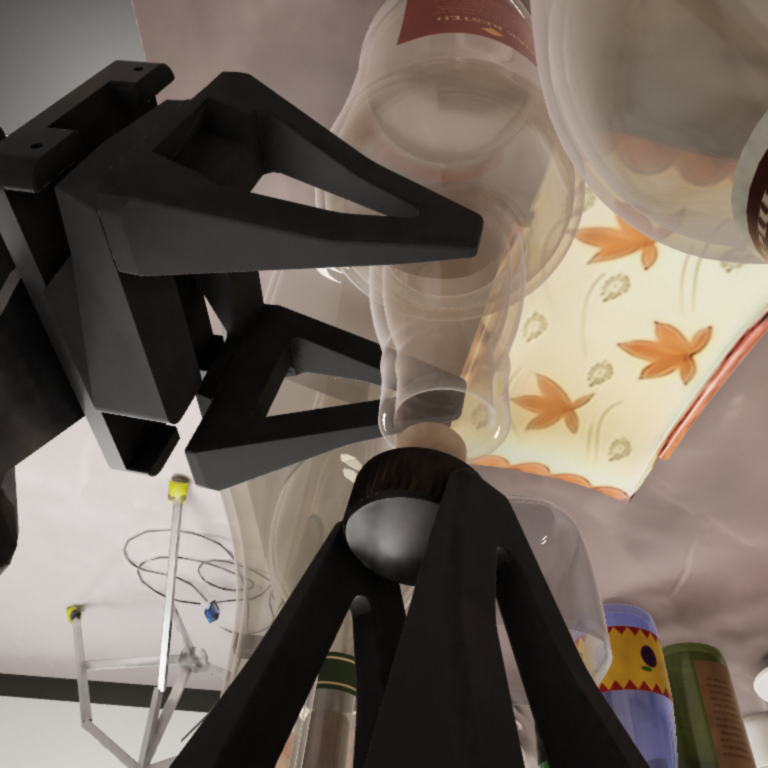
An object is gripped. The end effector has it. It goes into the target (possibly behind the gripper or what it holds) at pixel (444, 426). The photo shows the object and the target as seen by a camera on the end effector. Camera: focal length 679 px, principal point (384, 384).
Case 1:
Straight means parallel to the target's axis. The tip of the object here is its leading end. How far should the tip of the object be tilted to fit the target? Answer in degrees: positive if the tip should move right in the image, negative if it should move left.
-6°
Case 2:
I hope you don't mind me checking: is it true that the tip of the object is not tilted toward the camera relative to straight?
Yes
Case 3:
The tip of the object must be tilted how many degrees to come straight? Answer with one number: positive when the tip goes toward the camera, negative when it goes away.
+6°
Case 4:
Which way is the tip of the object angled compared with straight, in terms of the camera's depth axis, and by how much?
Away from the camera, 6°
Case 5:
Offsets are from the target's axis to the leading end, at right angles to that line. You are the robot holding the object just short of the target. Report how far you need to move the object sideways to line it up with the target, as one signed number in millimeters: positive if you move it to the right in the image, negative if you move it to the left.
+2.5 mm
